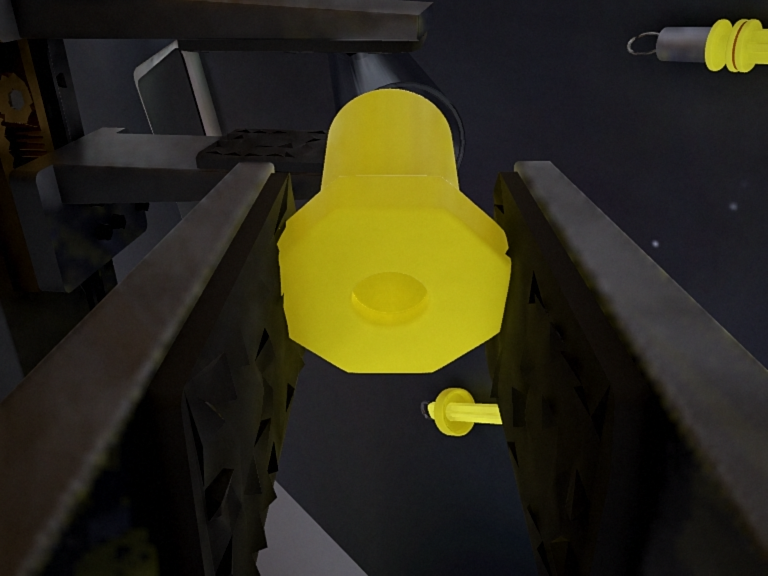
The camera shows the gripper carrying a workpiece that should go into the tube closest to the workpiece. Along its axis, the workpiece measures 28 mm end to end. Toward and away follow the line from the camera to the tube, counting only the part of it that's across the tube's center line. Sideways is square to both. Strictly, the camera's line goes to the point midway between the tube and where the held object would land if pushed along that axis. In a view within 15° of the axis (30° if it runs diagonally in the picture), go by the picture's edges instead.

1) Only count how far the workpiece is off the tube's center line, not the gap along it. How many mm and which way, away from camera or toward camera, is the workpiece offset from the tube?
5.1 mm toward the camera.
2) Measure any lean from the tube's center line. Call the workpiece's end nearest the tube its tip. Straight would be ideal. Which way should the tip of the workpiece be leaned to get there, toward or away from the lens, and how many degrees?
Away from the lens, 14°
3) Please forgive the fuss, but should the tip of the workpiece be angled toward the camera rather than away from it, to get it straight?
No
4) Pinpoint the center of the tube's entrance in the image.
[403, 147]
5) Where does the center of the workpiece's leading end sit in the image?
[389, 144]
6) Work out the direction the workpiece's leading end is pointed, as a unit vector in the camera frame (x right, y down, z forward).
[0.01, -0.70, 0.71]
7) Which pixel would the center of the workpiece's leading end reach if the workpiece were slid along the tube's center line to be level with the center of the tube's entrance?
[380, 120]
